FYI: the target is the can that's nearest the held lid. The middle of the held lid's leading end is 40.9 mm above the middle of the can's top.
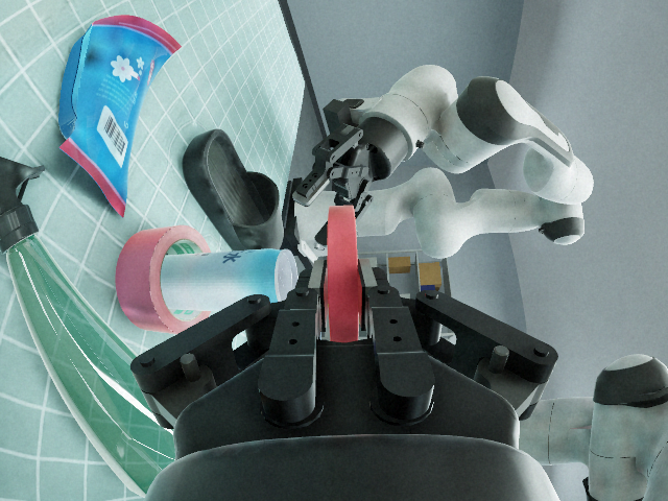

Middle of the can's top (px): (288, 280)
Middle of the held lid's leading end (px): (331, 281)
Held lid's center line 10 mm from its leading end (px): (347, 280)
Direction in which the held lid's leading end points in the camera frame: [-1.00, 0.03, 0.03]
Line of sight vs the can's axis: 71°
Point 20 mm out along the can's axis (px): (313, 279)
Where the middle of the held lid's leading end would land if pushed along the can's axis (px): (272, 282)
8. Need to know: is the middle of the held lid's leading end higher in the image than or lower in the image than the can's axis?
Lower
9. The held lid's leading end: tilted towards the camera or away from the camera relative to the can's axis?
Towards
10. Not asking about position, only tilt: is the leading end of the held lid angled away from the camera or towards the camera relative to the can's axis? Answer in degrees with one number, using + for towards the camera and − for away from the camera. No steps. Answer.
9
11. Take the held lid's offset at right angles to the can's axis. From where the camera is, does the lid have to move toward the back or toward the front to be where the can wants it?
back
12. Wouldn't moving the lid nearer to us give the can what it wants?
No
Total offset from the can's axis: 33.7 mm
